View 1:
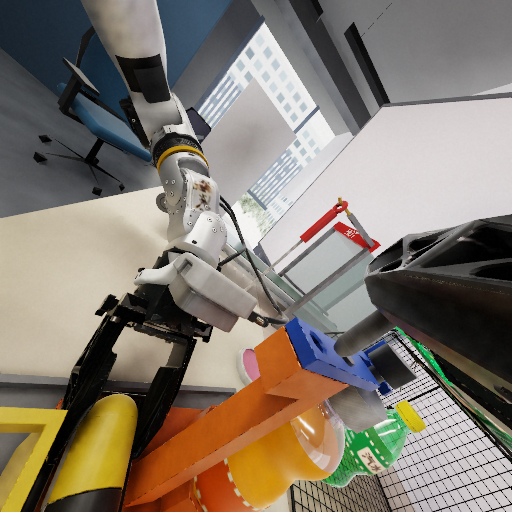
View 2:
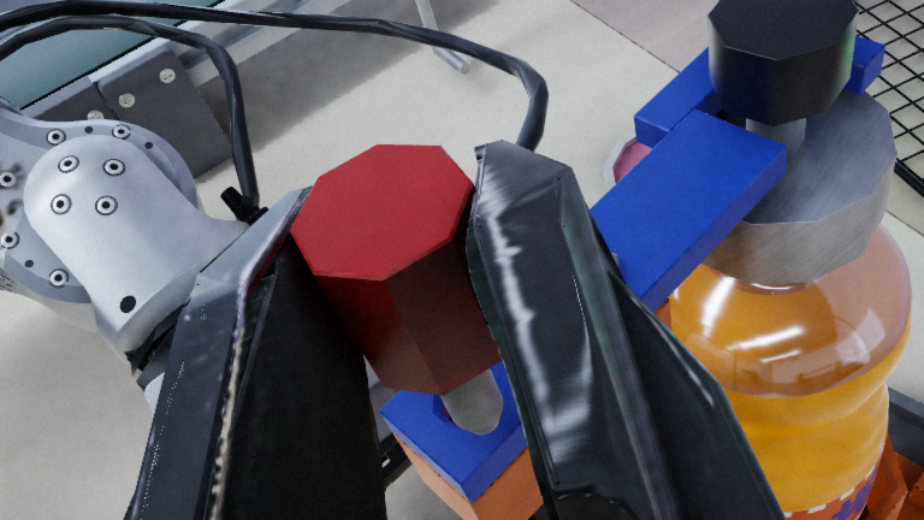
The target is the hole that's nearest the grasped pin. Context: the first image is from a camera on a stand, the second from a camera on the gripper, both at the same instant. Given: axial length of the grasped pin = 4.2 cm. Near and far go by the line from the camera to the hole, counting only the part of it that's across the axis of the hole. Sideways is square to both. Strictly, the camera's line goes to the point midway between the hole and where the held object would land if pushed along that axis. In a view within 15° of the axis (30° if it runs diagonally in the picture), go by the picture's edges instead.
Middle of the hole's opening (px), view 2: [467, 396]
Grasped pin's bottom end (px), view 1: [336, 351]
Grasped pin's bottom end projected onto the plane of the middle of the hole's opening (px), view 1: [325, 359]
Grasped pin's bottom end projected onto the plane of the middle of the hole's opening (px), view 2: [492, 439]
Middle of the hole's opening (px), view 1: [318, 342]
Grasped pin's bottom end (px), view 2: [483, 421]
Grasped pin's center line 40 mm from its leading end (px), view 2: [385, 219]

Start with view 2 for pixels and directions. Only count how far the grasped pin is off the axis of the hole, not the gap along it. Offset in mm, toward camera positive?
8.0 mm

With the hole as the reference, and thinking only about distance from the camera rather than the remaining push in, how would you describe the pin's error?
Closer to the camera than the target
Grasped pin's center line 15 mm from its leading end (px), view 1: [372, 327]

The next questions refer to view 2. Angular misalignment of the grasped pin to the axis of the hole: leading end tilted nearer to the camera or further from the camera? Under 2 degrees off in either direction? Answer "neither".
neither

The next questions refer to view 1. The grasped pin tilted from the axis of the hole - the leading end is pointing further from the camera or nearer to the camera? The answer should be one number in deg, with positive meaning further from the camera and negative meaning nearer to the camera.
-0.2

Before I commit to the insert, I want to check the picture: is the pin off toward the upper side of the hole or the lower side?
It's off toward the lower side in the picture.

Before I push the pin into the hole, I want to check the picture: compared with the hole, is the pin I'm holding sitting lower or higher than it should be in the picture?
lower
